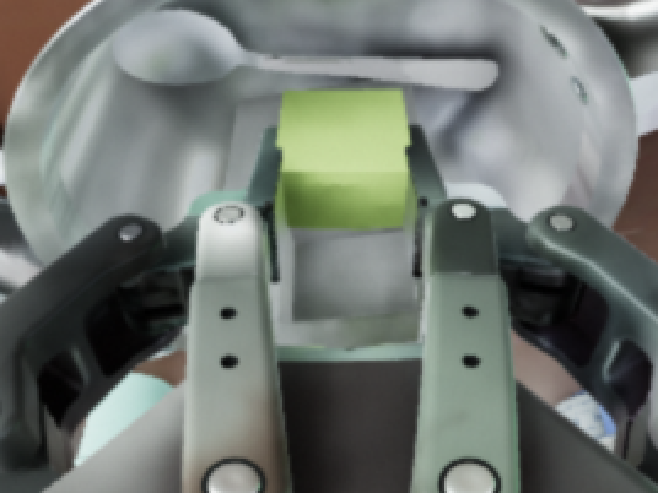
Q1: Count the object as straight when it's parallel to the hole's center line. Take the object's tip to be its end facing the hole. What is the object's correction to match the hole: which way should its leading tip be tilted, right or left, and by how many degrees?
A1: Right, 10 degrees

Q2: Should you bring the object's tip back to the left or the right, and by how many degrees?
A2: The right, 10°

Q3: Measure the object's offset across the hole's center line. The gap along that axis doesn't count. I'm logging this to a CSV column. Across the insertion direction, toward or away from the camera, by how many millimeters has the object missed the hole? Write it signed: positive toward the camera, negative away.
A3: -18.1

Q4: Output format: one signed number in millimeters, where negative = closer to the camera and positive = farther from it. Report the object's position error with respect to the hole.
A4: 18.1

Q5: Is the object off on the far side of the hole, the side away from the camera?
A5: Yes
